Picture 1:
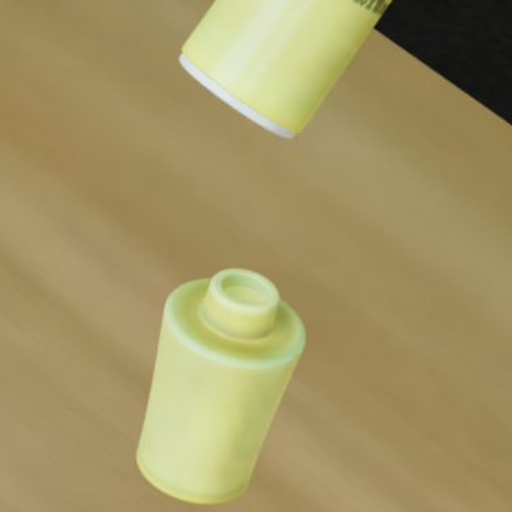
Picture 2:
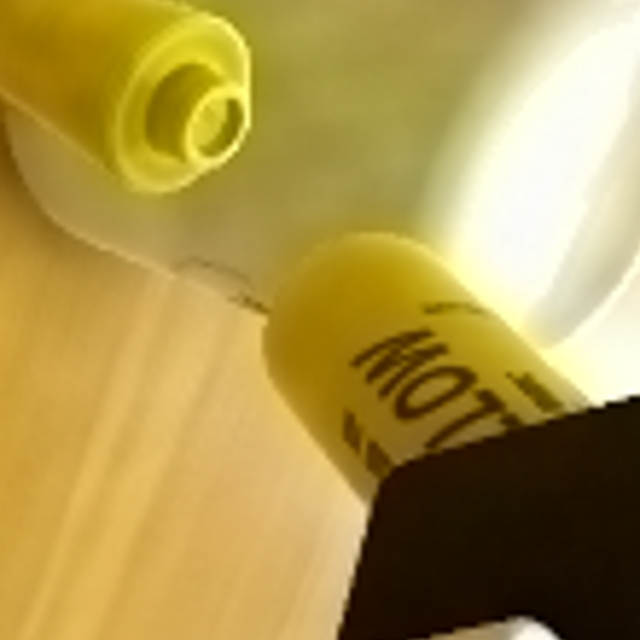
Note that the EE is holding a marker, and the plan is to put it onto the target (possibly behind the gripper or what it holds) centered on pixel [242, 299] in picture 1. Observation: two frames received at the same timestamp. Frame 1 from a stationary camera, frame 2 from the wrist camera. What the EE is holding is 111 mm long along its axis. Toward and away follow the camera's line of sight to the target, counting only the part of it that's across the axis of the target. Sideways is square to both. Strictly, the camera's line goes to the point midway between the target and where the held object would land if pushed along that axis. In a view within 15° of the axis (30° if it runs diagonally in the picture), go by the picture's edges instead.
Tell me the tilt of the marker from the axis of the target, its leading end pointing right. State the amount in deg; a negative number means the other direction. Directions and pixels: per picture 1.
-18.8

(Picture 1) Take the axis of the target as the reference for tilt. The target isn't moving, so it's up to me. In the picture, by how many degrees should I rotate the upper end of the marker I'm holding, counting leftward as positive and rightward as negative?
18.8°

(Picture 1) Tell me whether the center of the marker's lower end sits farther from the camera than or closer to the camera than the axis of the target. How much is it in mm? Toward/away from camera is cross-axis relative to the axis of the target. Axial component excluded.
farther, 5.6 mm

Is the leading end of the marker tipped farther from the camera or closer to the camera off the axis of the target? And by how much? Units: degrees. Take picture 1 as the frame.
closer, 24.5°

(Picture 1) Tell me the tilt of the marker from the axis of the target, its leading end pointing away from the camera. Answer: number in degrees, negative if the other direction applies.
-24.5

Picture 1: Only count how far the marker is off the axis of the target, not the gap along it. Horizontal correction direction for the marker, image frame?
right
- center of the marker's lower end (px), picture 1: (234, 99)
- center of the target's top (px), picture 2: (204, 120)
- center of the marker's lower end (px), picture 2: (357, 325)
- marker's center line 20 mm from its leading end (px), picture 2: (439, 413)
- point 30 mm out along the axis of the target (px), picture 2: (438, 248)
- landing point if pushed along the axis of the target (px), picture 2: (171, 214)
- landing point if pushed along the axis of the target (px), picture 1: (189, 258)
